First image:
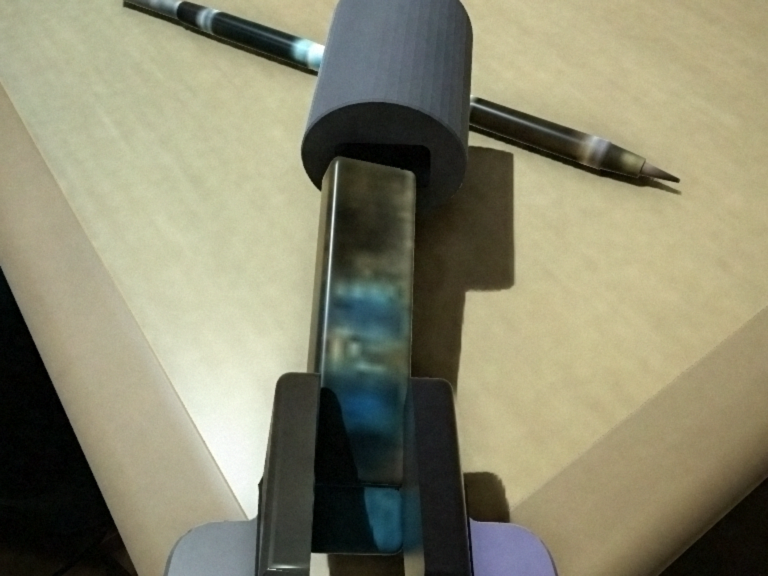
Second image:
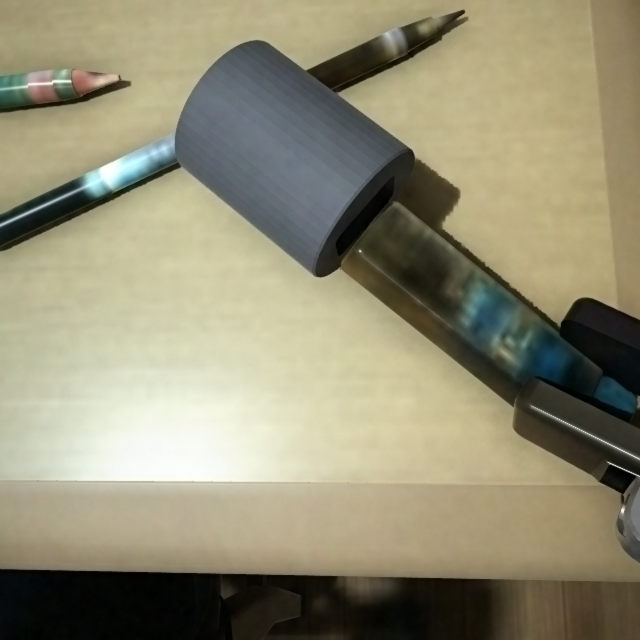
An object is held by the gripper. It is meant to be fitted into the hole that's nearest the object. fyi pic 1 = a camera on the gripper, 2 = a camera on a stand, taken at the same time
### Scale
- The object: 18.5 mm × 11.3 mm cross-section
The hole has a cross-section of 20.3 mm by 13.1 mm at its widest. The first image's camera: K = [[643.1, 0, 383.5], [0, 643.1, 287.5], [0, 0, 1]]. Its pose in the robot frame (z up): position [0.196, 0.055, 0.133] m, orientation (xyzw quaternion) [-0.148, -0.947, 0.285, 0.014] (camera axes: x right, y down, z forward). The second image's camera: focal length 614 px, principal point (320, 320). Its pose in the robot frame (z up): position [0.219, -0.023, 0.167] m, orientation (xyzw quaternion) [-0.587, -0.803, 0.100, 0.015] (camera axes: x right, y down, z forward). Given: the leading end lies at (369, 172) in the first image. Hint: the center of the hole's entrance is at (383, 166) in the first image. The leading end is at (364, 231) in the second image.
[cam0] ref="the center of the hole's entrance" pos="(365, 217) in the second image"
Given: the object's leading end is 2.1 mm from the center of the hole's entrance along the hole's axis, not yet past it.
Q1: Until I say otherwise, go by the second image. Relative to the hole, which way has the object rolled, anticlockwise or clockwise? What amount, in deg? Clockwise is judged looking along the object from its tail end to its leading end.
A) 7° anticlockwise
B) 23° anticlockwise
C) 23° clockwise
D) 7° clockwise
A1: C
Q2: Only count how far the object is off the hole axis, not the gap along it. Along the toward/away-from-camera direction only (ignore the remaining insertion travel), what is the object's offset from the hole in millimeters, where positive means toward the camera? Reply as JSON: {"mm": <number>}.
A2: {"mm": 0.7}
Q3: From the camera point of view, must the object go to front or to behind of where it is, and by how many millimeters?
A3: To behind, 0.7 mm
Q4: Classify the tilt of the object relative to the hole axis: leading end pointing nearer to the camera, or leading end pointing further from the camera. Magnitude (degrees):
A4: 14° nearer
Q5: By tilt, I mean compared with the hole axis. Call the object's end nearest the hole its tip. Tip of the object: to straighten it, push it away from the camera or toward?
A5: Away
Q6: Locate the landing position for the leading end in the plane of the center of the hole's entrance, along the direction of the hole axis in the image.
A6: (357, 226)
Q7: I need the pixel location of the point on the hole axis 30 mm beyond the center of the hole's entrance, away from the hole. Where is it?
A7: (470, 299)
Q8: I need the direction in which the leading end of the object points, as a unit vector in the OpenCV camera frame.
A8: [-0.78, -0.62, -0.05]
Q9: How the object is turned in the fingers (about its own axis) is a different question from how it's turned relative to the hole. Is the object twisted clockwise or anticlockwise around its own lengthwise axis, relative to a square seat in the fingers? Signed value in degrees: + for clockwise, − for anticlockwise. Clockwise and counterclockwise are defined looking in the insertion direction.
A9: 12
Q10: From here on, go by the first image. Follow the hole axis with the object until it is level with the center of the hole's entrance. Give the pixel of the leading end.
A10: (370, 165)
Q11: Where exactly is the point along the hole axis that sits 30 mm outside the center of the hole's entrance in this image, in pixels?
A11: (366, 282)
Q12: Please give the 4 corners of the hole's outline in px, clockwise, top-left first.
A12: (332, 142), (430, 145), (430, 188), (340, 185)
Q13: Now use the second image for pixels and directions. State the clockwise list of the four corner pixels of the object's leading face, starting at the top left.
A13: (394, 194), (353, 247), (335, 268), (374, 218)
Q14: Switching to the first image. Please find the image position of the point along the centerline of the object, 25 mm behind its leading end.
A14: (362, 282)
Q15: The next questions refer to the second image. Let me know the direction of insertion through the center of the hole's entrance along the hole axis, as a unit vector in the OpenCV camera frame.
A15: [-0.75, -0.63, 0.19]
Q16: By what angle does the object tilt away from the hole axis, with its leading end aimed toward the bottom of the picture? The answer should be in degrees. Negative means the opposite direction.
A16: -1
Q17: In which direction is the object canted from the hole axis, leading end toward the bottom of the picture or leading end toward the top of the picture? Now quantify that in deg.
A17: 1° up
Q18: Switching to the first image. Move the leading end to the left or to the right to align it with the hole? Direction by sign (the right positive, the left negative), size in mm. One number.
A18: 2.8
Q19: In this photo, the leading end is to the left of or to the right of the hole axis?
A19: left
